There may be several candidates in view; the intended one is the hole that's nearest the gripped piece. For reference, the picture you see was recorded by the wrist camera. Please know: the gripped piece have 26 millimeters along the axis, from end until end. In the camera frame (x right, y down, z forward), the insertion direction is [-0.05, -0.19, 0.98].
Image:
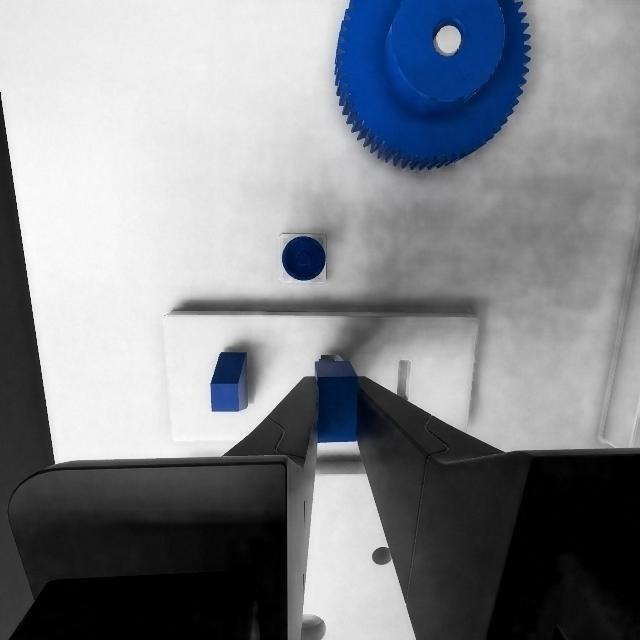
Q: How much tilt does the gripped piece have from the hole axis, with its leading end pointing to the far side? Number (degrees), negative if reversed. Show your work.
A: Leading end at [329, 380]
20 mm back along its center line: [335, 401]
If it were straight, that would be at [333, 403]
The difference has a component of 1.2 px to the near side
At about 2.93 px/mm, that's 1.2 / 2.93 = 0.4 mm
Its rear end leans asin(0.4 / 20) = 1° that way, so its leading end points to the far side
Final answer: +1
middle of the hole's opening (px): [333, 378]
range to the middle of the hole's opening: 13.0 cm
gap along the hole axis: 1.3 mm
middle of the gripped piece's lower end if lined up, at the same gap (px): [334, 379]
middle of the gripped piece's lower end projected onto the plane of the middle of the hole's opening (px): [328, 378]
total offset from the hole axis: 1.9 mm
